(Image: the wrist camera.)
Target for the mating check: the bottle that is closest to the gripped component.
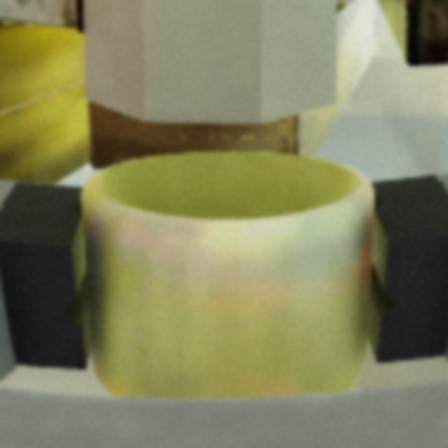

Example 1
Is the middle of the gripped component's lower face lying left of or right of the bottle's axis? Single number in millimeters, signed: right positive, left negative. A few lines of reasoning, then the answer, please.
Leading end at (227, 180), bottle at (213, 92)
Gap along the axis ≈ 11.1 mm
Pushed straight on, it lands at (227, 89)
Its miss has a component of 14.0 px right
Scale that way ≈ 8.89 px/mm
Offset = 14.0 / 8.89 = 1.6 mm
So: 1.6

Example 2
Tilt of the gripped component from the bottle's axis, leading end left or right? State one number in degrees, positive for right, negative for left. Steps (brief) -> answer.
Leading end at (227, 180)
20 mm back along its center line: (229, 329)
If it were straight, that would be at (228, 323)
The difference has a component of 0.4 px right
At about 8.21 px/mm, that's 0.4 / 8.21 = 0.0 mm
Its tail end leans asin(0.0 / 20) = 0° that way
So: 0

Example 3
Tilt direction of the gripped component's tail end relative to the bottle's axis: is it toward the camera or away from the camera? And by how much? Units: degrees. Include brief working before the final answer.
Leading end at (227, 180)
20 mm back along its center line: (229, 329)
If it were straight, that would be at (228, 323)
The difference has a component of 6.3 px toward the camera
At about 3.98 px/mm, that's 6.3 / 3.98 = 1.6 mm
Its tail end leans asin(1.6 / 20) = 5° that way, so its leading end points away from the camera
So: toward, 5 degrees
